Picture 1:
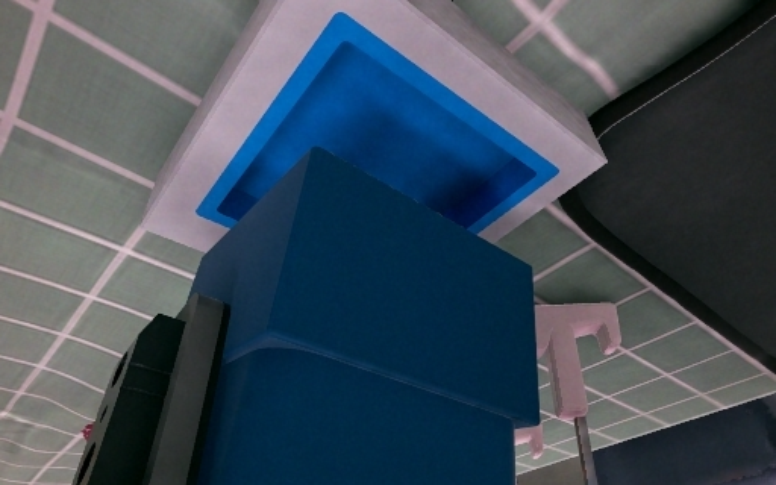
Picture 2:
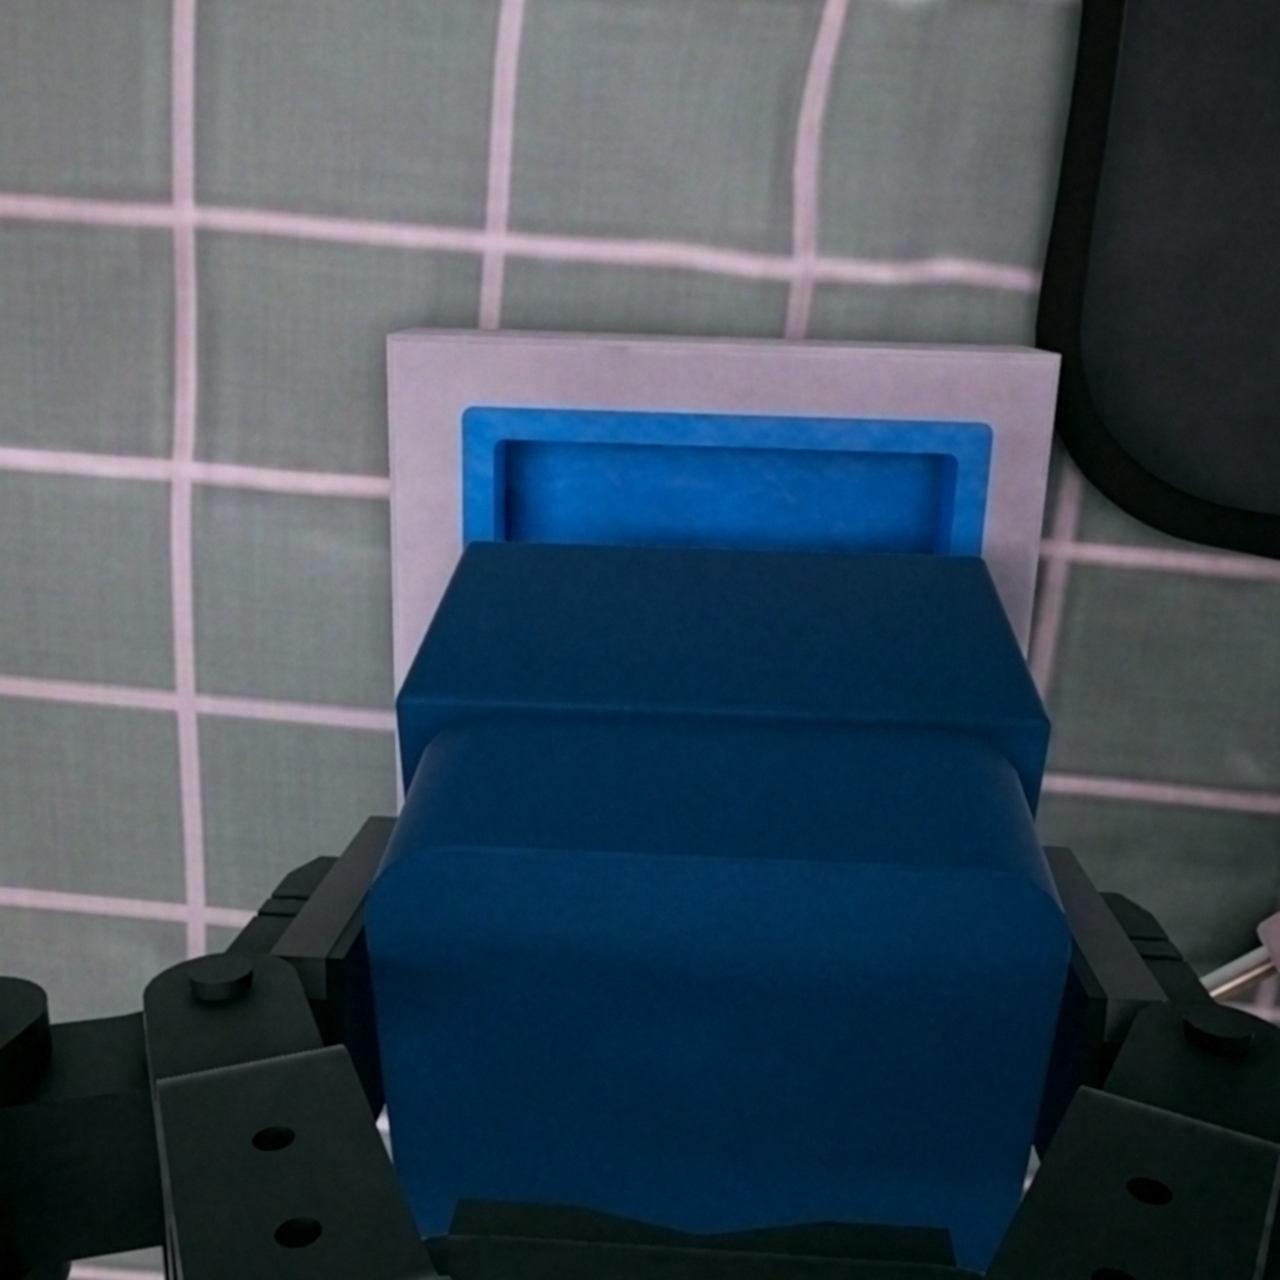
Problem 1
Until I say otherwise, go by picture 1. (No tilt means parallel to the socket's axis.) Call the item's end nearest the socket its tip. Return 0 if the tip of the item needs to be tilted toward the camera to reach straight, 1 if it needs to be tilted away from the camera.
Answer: 1

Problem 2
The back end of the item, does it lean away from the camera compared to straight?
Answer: Yes

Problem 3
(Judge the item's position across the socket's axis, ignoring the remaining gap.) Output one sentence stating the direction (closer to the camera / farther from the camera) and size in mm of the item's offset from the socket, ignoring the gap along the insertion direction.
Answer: The item is 6 mm farther from the camera.

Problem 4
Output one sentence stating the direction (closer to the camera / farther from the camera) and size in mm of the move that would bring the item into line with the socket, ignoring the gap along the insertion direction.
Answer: Move it 6 mm closer to the camera.

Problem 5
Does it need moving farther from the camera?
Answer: No.

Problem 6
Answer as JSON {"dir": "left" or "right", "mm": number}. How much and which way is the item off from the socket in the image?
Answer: {"dir": "left", "mm": 5}

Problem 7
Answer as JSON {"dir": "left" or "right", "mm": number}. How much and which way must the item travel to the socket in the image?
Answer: {"dir": "right", "mm": 5}

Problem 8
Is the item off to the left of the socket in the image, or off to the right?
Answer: It's off to the left.

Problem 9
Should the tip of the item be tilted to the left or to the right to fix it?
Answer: The tip should be tilted to the left.
